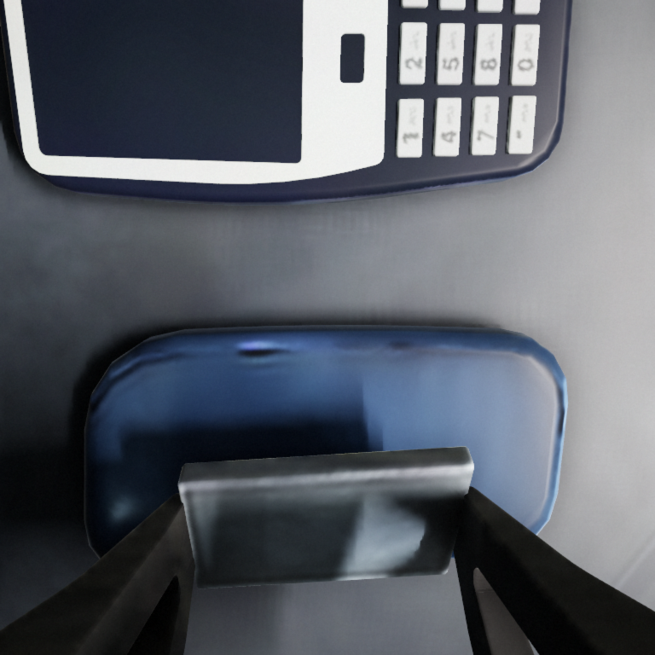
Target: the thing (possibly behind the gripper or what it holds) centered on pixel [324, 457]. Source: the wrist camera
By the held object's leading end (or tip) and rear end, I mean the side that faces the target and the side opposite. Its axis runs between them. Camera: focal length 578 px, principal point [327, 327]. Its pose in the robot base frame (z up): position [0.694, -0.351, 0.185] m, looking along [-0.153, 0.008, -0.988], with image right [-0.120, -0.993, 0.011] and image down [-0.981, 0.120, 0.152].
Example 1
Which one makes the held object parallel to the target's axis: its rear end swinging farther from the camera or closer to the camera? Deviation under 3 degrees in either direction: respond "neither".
closer
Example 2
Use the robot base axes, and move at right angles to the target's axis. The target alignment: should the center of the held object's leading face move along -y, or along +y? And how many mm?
-y, 0.1 mm
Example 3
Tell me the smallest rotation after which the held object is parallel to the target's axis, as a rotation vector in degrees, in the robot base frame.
[1, 22, 0]
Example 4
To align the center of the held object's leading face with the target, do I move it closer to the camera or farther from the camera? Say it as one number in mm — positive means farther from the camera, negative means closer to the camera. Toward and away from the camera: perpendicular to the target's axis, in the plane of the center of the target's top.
-2.9
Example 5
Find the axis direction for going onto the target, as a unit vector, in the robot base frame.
[0.00, 0.00, -1.00]
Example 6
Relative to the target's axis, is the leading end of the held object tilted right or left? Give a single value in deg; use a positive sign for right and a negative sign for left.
-1
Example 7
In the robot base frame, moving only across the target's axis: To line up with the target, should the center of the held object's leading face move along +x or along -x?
+x
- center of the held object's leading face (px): [325, 509]
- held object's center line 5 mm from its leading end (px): [326, 530]
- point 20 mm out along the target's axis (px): [324, 495]
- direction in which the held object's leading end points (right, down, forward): [-0.03, -0.51, 0.86]
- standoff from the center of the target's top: 20.1 mm
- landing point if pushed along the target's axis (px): [325, 469]
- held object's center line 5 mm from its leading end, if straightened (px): [326, 522]
